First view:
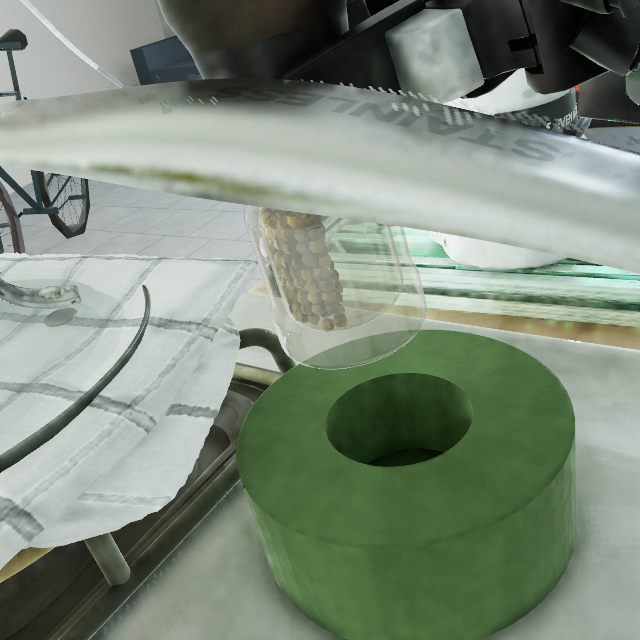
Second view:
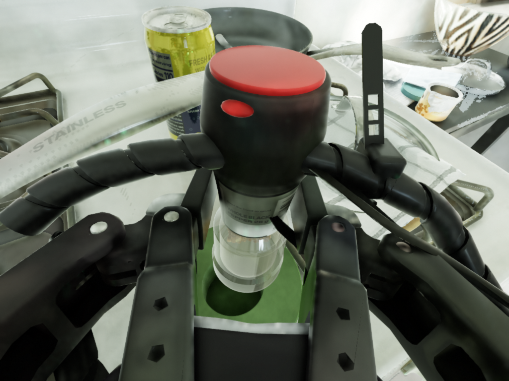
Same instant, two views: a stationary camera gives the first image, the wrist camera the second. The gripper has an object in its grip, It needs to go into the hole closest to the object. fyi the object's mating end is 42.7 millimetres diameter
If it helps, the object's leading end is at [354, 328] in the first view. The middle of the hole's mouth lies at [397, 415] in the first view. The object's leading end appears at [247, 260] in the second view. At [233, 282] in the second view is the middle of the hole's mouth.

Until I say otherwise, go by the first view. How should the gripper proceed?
Swing the object's top 4.0° to the right, pivoting on its lower end. Shift the object 8 mm to the right and 6 mm nearer to the camera. Then slide it straight in.
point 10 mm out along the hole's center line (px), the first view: [392, 388]
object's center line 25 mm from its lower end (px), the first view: [332, 251]
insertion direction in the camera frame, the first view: [0.19, 0.86, 0.48]
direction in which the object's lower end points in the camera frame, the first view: [0.26, 0.84, 0.48]
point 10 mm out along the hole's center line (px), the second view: [233, 277]
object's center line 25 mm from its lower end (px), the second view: [249, 239]
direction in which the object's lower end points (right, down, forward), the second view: [-0.07, 0.68, 0.73]
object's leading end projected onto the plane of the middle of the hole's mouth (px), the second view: [245, 277]
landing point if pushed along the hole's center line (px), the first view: [370, 407]
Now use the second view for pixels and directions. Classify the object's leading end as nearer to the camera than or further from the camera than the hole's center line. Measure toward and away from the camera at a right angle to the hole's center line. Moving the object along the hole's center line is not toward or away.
further
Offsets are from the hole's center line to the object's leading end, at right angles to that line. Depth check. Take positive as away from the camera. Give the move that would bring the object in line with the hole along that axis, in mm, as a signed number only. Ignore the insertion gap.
-4
